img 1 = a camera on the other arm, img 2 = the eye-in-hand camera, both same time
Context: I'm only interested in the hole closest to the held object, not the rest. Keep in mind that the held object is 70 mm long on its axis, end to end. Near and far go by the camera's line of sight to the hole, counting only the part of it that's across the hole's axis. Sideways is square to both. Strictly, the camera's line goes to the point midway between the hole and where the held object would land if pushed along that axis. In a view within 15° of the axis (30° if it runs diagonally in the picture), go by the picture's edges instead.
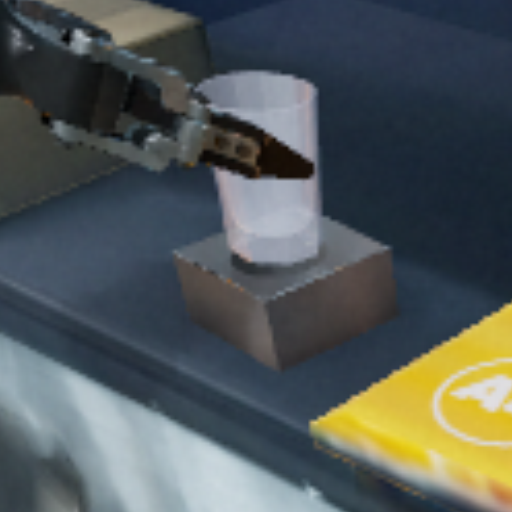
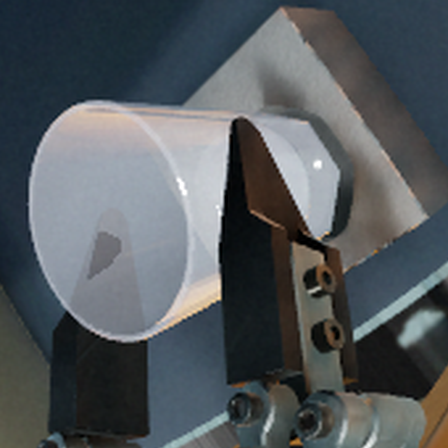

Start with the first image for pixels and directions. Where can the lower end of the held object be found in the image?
(277, 247)
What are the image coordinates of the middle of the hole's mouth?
(279, 254)
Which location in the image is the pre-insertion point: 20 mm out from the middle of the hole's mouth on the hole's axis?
(270, 213)
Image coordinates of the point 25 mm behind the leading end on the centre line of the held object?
(270, 194)
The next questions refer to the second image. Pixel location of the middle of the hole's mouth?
(284, 182)
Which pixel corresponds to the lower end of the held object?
(279, 184)
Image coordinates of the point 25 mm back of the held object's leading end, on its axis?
(228, 196)
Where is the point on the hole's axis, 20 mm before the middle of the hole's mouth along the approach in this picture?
(247, 195)
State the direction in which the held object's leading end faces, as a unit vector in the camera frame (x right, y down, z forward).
[0.65, -0.01, 0.76]
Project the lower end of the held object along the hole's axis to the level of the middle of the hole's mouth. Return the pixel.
(285, 181)
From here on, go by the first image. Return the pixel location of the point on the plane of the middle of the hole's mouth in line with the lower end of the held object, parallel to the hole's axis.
(279, 254)
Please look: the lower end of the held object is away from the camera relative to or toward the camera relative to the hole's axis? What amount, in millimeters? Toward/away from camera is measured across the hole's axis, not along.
Toward, 0.2 mm
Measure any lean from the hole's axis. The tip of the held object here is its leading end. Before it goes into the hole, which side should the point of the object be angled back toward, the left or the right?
It should be angled back toward the right.
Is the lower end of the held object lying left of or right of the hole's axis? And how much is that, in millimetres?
Right, 0.1 mm
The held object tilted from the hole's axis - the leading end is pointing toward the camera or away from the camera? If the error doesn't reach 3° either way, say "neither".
neither
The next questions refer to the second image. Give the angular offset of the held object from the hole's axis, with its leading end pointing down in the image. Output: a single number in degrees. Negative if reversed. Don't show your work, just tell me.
+4
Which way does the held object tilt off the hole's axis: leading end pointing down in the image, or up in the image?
Down
